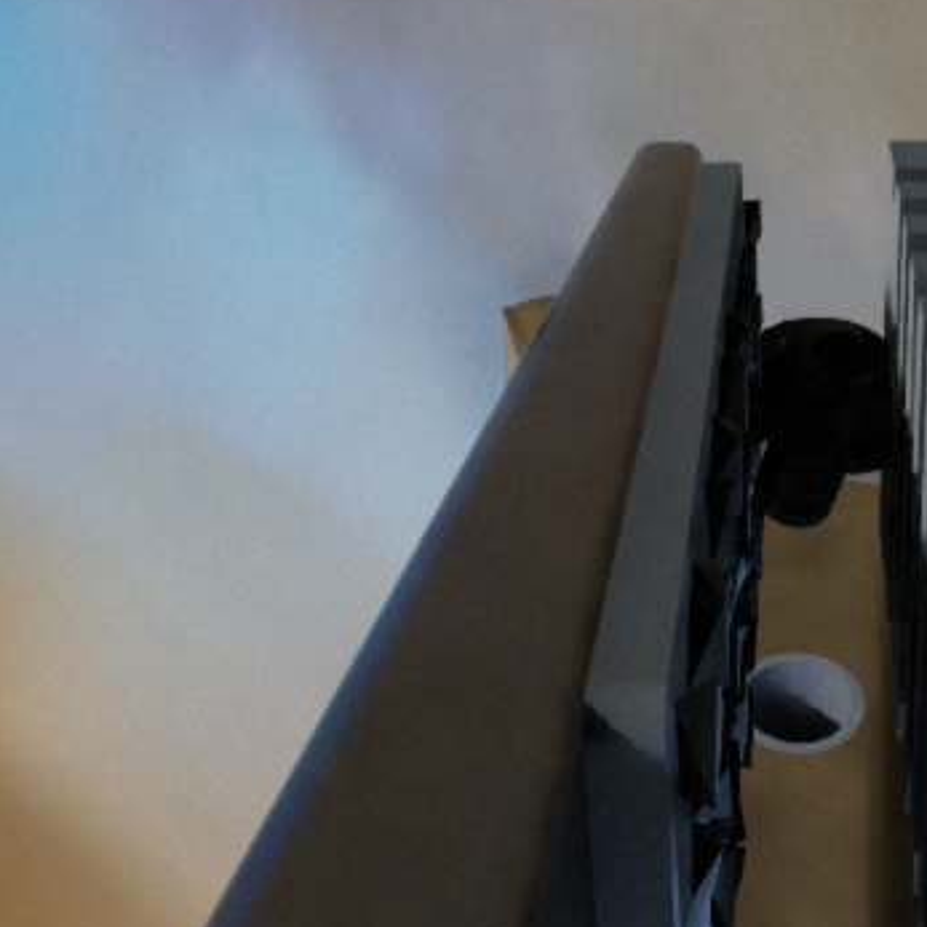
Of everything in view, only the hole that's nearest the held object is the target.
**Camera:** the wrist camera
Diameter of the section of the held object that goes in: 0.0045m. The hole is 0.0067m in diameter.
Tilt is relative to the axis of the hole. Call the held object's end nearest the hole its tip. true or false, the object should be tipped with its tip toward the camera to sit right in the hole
true

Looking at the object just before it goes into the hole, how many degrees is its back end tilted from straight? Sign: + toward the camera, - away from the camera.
+16°

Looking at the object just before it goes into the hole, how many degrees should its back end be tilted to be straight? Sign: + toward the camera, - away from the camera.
-16°

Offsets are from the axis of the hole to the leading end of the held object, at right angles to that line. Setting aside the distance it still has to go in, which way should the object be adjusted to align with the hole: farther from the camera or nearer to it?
Farther

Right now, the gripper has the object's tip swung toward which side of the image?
Left

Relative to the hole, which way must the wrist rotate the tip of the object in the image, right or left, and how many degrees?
Right, 12 degrees

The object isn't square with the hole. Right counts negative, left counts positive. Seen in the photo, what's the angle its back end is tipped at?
-12°

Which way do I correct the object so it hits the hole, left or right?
right
